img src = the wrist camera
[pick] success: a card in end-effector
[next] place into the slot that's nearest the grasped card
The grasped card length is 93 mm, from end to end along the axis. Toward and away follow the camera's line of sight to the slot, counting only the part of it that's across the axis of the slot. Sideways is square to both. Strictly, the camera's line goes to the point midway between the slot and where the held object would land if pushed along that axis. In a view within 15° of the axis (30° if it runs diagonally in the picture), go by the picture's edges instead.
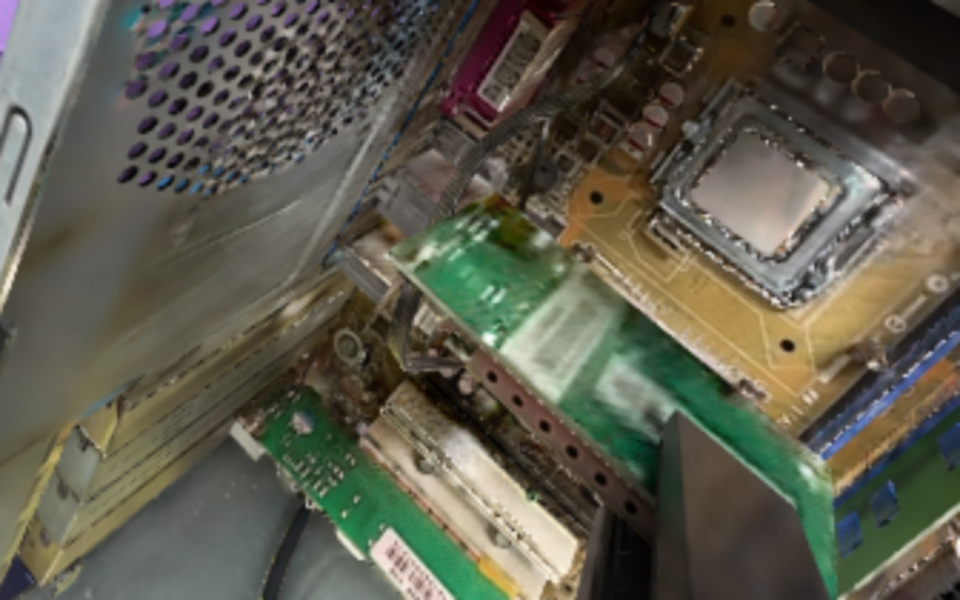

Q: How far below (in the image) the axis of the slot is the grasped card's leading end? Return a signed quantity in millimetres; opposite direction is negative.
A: -3

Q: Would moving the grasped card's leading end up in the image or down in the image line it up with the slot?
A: down
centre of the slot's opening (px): [251, 84]
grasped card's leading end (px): [439, 230]
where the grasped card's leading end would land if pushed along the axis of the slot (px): [256, 73]
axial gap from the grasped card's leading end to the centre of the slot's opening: 62 mm
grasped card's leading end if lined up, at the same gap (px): [432, 240]

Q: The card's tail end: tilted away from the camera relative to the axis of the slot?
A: no

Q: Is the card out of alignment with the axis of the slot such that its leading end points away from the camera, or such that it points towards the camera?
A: away
